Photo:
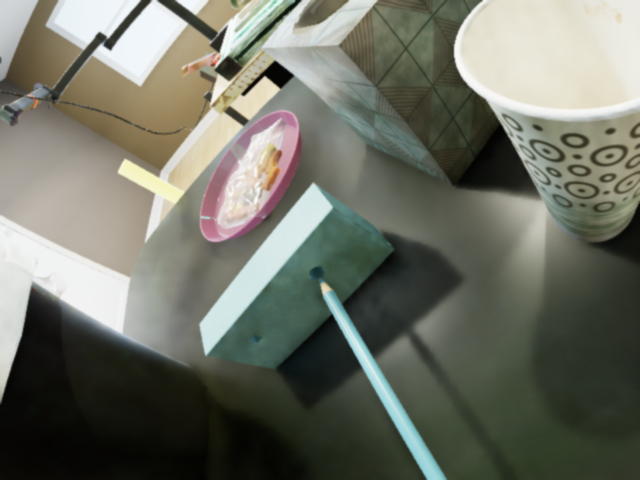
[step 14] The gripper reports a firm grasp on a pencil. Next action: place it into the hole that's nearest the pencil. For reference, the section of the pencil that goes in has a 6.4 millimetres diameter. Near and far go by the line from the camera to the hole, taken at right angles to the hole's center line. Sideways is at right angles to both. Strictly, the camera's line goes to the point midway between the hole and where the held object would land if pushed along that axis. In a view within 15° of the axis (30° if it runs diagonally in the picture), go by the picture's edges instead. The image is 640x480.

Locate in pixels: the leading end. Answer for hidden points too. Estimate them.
(319, 278)
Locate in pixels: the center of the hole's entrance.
(316, 273)
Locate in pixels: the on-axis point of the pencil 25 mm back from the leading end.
(336, 308)
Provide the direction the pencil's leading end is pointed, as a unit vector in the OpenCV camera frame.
[-0.37, -0.58, 0.73]
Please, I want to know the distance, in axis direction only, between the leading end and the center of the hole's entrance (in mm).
7
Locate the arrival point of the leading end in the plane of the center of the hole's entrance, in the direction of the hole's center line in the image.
(315, 270)
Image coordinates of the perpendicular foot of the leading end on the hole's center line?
(321, 281)
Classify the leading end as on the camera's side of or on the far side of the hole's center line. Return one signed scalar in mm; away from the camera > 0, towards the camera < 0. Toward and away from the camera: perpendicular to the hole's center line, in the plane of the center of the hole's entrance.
-3
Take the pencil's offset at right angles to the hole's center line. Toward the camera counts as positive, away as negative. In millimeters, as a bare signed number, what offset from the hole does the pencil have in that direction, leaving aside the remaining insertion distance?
3
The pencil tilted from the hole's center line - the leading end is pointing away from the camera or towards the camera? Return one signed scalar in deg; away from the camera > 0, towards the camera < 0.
0.0
